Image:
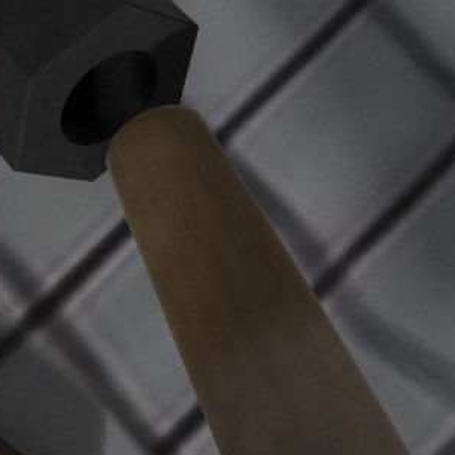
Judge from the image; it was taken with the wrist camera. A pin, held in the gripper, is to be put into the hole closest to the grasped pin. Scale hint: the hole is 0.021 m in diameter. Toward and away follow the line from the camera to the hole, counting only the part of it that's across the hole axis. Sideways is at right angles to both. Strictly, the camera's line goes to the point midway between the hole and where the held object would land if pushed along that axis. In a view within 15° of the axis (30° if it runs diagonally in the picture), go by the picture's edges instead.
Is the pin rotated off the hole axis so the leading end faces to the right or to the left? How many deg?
Right, 15 degrees

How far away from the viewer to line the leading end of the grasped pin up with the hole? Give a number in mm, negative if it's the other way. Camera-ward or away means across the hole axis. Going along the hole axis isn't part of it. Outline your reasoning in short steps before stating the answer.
Leading end at [148, 128], hole at [110, 98]
Gap along the axis ≈ 11.7 mm
Pushed straight in, it lands at [110, 88]
Its miss has a component of 7.3 px toward the viewer
Scale that way ≈ 3.21 px/mm
Offset = 7.3 / 3.21 = 2.3 mm
Final answer: 2.3

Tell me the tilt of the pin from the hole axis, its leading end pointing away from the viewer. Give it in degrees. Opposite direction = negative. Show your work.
If it were straight, the pin would be seen about 58° from end-on
It's seen about 61° from end-on
Its tail end leans 61 - 58 = 3° away from the viewer, so its leading end points toward the viewer
Final answer: -3
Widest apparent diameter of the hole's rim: 119 px
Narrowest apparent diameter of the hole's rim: 67 px
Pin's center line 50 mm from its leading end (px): [282, 395]
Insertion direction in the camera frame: [-0.62, -0.52, 0.58]
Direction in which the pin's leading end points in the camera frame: [-0.43, -0.70, 0.57]
